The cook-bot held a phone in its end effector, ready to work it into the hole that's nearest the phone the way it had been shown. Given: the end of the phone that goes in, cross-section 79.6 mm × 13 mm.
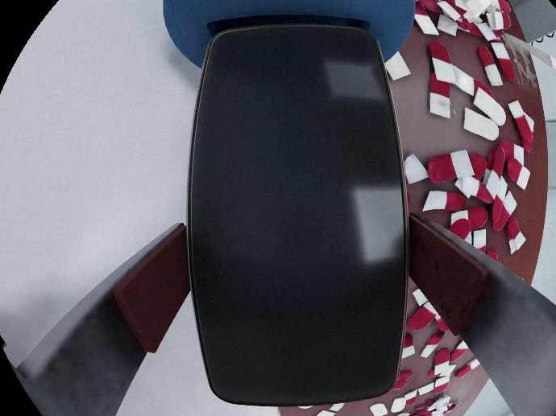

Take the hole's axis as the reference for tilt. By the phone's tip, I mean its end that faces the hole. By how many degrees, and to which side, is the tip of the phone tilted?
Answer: 1.7° to the left

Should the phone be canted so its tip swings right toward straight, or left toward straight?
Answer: Right

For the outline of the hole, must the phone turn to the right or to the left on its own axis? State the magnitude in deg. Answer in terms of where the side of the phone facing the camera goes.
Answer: right, 0.5°
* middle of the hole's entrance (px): [287, 25]
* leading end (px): [293, 30]
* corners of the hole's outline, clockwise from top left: [205, 23], [371, 21], [364, 41], [213, 42]
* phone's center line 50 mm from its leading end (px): [294, 112]
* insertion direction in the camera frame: [0.00, -1.00, 0.06]
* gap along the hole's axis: 5.4 mm
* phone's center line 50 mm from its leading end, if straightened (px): [290, 111]
